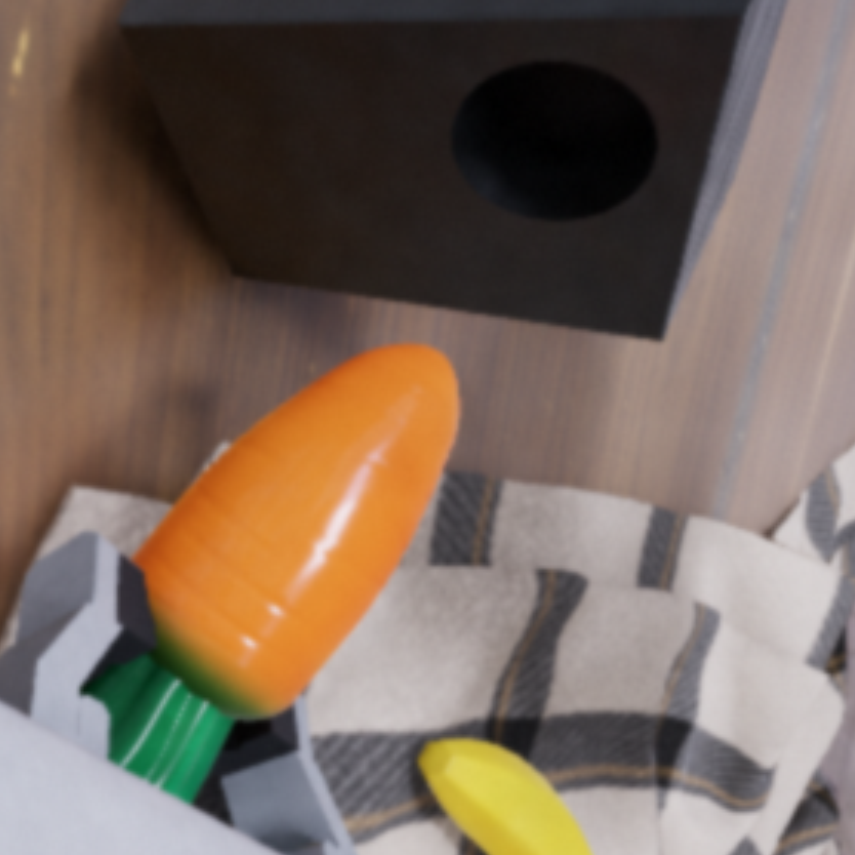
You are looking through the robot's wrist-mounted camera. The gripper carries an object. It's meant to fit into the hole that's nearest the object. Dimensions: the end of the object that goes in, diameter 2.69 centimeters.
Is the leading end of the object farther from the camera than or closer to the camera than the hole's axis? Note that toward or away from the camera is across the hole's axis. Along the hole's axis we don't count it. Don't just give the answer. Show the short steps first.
Leading end at (439, 354), hole at (548, 148)
Gap along the axis ≈ 29.7 mm
Pushed straight in, it lands at (507, 208)
Its miss has a component of 69.6 px farther from the camera
Scale that way ≈ 4.72 px/mm
Offset = 69.6 / 4.72 = 14.7 mm
Answer: farther

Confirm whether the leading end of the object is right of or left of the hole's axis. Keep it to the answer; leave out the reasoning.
left

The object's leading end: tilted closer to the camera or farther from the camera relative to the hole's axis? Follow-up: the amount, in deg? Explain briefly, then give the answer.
If it were straight, the object would be seen about 60° from end-on
It's seen about 70° from end-on
Its rear end leans 70 - 60 = 10° farther from the camera, so its leading end points closer to the camera
Answer: closer, 10°

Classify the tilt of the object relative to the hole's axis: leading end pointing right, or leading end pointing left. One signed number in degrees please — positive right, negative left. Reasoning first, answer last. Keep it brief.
Leading end at (439, 354)
50 mm back along its center line: (253, 578)
If it were straight, that would be at (319, 612)
The difference has a component of 76.3 px left
At about 5.73 px/mm, that's 76.3 / 5.73 = 13.3 mm
Its rear end leans asin(13.3 / 50) = 15° that way, so its leading end points right
Answer: +15

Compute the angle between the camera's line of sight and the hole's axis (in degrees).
48°

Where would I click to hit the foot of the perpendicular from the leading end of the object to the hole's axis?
(472, 311)
